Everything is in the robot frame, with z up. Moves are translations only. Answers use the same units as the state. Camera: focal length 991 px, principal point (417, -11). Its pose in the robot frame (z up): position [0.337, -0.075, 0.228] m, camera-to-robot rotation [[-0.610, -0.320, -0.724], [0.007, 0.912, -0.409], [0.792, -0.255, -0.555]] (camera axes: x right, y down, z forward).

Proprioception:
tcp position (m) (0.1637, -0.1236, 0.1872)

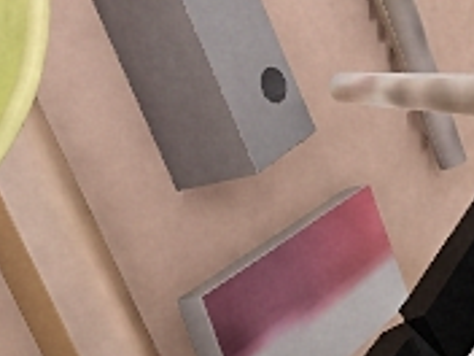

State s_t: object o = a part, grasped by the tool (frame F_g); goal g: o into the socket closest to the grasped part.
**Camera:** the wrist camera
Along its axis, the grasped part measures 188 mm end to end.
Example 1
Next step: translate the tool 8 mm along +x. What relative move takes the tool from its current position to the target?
(0.0080, 0.0000, 0.0000)
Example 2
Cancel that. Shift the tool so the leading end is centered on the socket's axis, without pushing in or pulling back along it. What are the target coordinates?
(0.1762, -0.1240, 0.1872)
